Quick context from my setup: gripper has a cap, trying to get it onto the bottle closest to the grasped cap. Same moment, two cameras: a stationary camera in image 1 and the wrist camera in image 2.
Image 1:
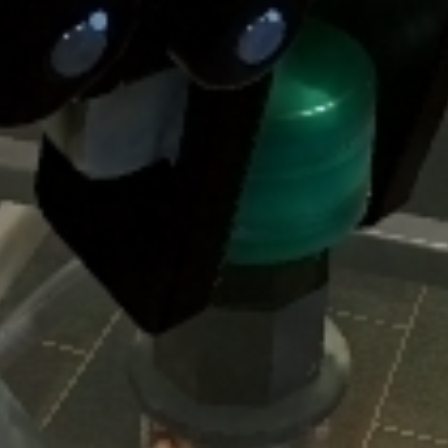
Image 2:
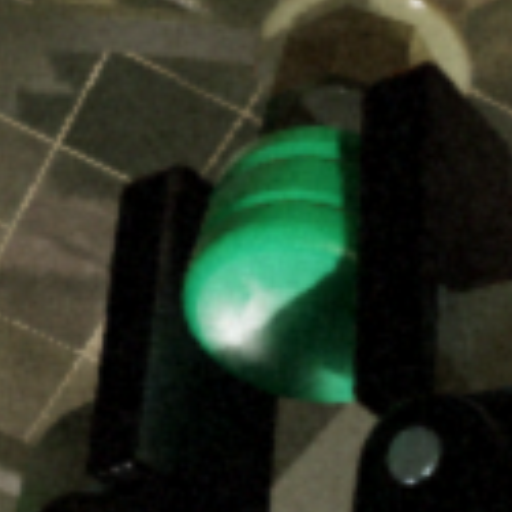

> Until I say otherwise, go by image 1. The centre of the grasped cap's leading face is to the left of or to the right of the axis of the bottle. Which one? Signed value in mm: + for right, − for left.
0

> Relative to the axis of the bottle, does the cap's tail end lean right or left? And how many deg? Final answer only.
0°

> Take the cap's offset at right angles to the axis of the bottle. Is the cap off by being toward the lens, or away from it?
Toward the lens, 2 mm.

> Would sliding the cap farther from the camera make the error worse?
No

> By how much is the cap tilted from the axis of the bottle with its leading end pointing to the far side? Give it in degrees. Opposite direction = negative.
0
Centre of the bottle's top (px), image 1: (244, 255)
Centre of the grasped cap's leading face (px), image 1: (250, 193)
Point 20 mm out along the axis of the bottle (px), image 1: (251, 104)
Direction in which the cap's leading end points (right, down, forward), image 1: [-0.07, 0.88, 0.46]
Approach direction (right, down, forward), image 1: [-0.07, 0.89, 0.46]
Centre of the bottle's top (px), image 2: (343, 148)
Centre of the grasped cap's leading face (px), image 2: (330, 215)
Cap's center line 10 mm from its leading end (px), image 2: (315, 279)
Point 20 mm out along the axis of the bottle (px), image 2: (315, 269)
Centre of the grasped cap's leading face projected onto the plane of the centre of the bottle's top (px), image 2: (343, 159)
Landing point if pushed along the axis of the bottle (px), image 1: (246, 264)
